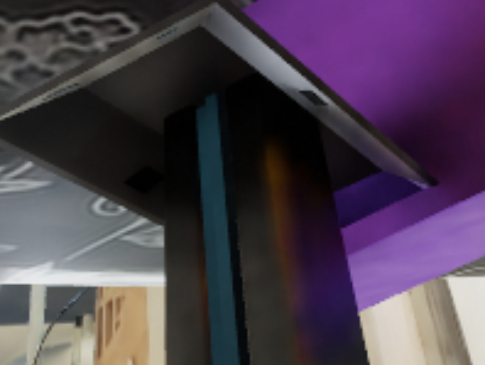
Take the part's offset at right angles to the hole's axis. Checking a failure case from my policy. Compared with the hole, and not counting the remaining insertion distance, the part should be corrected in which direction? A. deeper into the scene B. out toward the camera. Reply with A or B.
A

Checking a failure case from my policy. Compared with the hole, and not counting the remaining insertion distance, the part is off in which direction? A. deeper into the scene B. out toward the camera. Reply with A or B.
B

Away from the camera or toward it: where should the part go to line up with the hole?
Away from it

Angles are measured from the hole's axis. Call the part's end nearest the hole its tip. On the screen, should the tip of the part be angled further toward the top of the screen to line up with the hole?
Yes

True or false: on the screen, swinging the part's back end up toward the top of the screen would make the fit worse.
True
